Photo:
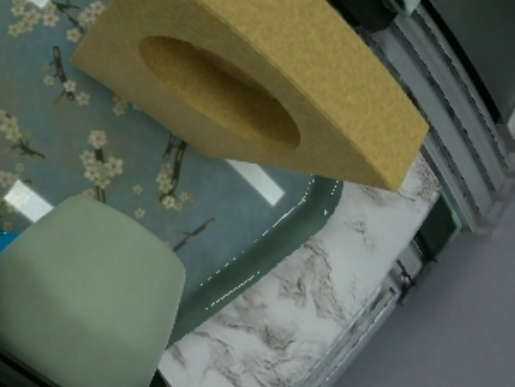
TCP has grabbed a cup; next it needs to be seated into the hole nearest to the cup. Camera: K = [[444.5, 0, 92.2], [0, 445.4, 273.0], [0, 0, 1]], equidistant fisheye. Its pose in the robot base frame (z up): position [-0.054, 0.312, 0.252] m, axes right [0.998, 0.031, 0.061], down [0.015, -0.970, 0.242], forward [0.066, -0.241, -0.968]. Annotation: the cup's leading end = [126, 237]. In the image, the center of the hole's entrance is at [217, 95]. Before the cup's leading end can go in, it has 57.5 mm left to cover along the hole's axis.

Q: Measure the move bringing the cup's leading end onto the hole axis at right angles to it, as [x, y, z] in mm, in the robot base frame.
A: [-1.9, 1.1, 9.6]
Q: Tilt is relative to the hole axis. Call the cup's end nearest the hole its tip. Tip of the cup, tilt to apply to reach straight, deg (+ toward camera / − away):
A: 18°
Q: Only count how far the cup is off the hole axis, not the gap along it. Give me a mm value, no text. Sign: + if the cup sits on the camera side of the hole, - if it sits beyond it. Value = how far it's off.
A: -9.8
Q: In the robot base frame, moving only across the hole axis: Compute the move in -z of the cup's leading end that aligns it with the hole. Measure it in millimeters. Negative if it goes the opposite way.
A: -9.6
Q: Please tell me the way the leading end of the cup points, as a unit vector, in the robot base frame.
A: [0.55, 0.78, -0.30]
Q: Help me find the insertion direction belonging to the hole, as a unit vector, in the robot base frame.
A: [0.51, 0.86, 0.00]
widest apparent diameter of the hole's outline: 190 px
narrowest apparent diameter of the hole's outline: 58 px
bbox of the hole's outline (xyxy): [138, 35, 300, 150]
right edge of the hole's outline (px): [294, 149]
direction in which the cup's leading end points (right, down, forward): [0.55, -0.82, 0.14]
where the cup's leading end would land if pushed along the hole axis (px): [214, 103]
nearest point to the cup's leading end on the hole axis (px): [124, 239]
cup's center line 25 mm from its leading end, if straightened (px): [88, 296]
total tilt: 18°
